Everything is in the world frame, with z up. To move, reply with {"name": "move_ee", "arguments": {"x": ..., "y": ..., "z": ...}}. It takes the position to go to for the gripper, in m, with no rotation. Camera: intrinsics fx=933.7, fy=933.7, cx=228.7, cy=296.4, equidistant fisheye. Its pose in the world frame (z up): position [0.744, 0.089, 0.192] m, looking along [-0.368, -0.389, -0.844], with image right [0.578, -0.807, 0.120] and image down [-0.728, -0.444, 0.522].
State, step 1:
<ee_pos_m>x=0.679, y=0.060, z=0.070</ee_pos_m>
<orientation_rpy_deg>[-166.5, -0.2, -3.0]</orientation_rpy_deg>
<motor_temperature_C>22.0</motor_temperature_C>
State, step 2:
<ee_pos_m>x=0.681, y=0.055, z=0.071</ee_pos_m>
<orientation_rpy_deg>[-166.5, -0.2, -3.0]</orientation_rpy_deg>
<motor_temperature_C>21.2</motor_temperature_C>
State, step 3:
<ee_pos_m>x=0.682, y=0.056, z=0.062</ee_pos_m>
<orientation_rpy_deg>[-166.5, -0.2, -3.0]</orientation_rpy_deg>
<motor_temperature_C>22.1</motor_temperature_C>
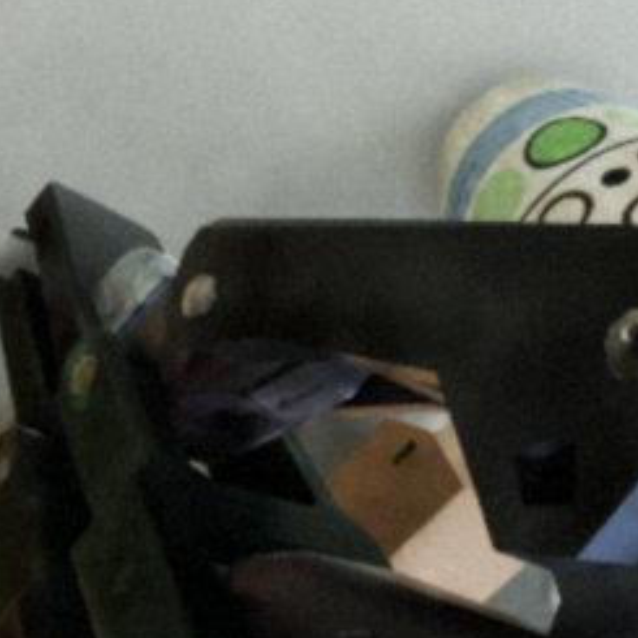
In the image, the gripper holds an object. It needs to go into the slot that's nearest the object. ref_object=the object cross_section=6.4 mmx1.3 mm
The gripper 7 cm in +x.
{"name": "move_ee", "arguments": {"x": 0.752, "y": 0.056, "z": 0.062}}
